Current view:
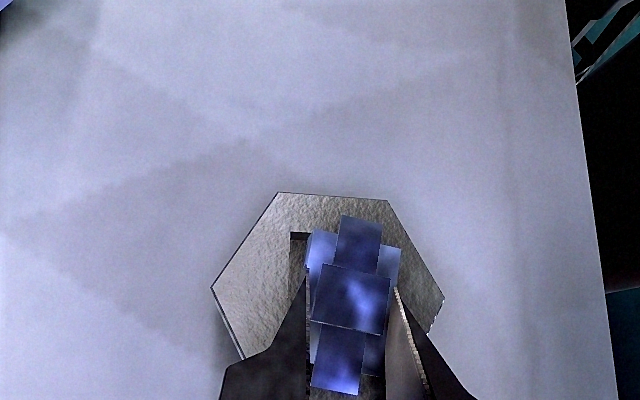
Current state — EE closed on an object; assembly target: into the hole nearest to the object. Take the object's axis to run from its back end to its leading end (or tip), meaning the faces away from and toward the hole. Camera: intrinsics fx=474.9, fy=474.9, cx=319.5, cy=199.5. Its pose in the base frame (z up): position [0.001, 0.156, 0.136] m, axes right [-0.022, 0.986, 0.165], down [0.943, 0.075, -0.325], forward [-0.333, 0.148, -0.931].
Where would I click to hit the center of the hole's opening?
[332, 292]

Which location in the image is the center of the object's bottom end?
[338, 304]

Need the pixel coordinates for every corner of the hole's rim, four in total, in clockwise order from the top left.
[290, 231], [375, 236], [377, 357], [284, 355]

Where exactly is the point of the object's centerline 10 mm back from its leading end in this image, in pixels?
[349, 300]

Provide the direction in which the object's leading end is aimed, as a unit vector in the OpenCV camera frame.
[-0.18, 0.30, 0.94]

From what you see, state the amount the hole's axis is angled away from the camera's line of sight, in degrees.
14

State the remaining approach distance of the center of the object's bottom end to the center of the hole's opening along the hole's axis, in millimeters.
Unclear from nearly end-on: about 0 to 9 mm. A side view would settle it.

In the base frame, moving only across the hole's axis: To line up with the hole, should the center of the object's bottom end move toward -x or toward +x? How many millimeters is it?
2.7 mm -x

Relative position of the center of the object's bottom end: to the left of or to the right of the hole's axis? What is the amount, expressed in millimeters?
1.0 mm right

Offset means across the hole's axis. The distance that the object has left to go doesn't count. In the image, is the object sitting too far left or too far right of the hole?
Right

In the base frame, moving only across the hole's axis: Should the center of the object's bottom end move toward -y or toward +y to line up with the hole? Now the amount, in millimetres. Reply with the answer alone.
1.1 mm -y

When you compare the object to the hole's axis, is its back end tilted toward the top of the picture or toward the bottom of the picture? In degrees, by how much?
1° down

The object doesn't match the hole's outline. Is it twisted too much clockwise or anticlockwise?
clockwise

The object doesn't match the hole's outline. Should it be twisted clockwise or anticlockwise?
anticlockwise

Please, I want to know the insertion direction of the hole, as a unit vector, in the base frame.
[0.00, 0.00, -1.00]

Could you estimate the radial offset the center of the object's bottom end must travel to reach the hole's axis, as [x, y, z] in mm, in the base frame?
[-2.7, -1.1, 0.0]

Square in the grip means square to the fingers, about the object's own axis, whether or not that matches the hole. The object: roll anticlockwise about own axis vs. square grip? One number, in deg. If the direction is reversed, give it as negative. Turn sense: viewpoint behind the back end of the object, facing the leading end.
0

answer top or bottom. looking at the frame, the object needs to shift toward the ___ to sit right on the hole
top

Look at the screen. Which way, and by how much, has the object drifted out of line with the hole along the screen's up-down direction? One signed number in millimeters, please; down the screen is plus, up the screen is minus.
+2.7 mm
